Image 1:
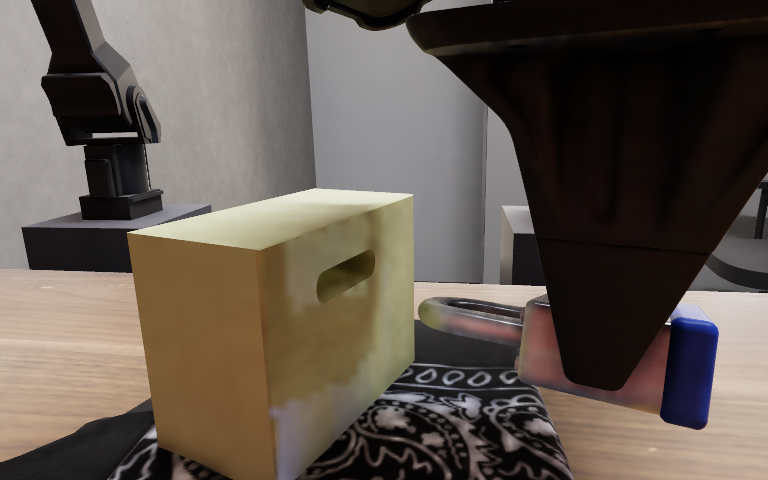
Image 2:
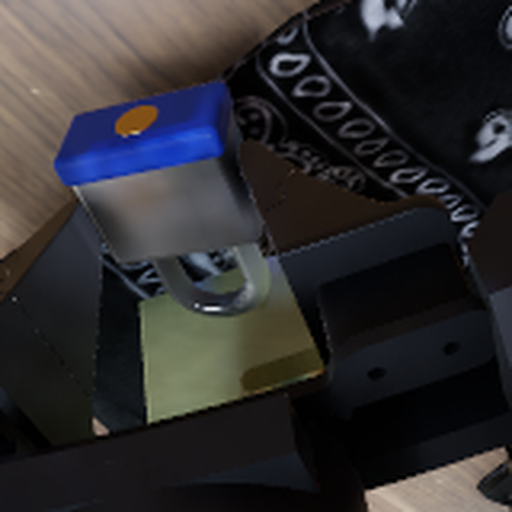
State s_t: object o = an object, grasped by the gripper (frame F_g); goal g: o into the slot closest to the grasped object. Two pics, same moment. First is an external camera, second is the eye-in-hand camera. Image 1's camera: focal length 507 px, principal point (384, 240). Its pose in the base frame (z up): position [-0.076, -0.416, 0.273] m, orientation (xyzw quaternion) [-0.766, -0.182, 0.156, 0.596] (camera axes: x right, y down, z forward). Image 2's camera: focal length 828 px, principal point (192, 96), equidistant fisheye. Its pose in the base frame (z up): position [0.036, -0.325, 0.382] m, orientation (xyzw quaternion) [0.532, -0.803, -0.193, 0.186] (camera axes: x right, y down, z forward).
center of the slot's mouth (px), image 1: (348, 274)
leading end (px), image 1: (421, 307)
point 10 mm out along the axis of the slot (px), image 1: (379, 278)
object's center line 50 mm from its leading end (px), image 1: (607, 341)
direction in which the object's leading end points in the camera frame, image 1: [-0.88, -0.11, 0.47]
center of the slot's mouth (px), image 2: (292, 366)
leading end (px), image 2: (233, 312)
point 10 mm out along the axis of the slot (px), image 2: (282, 346)
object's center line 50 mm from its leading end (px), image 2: (168, 184)
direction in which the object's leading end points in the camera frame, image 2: [0.35, 0.79, 0.49]
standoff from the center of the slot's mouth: 18.5 mm
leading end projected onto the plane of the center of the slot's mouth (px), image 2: (254, 350)
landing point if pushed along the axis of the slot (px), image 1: (366, 298)
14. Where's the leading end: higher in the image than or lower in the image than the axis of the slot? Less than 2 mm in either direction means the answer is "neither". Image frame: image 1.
lower
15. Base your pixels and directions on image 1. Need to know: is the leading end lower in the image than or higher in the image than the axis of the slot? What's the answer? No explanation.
lower
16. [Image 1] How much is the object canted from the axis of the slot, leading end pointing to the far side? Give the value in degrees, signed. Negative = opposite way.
0
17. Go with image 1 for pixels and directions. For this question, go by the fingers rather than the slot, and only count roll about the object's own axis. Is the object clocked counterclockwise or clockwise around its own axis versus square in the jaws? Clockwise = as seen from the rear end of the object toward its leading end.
clockwise
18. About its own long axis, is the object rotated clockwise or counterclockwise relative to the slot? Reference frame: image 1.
clockwise
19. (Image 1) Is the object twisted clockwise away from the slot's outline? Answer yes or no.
Yes
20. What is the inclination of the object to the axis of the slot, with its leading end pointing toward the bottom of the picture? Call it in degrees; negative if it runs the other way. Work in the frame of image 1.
-1
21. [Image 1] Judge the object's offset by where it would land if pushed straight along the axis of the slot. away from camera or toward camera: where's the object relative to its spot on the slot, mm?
away from camera, 13.3 mm
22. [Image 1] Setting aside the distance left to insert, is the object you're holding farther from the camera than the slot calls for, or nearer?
Farther
